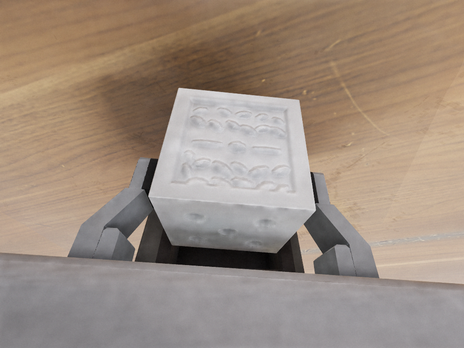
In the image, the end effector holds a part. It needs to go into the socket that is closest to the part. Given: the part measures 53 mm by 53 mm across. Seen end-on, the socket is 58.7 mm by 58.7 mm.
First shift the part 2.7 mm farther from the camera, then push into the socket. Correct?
Not yet. That move goes the wrong way. Tilt the part's tail end 9.4° farther from the camera, pivoting on its leading end. Shift the part 2.7 mm closer to the camera. Then push it straight in.

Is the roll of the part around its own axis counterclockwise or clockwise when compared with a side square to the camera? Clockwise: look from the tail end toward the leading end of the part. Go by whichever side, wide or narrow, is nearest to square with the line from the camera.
counterclockwise

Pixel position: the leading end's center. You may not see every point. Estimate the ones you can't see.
(227, 201)

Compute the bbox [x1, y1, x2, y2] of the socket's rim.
[167, 176, 283, 270]

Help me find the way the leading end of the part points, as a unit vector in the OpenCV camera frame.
[-0.08, 0.54, 0.84]

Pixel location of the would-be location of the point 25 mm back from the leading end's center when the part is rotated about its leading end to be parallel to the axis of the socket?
(231, 171)

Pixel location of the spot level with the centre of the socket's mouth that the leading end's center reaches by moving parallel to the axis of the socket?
(226, 213)
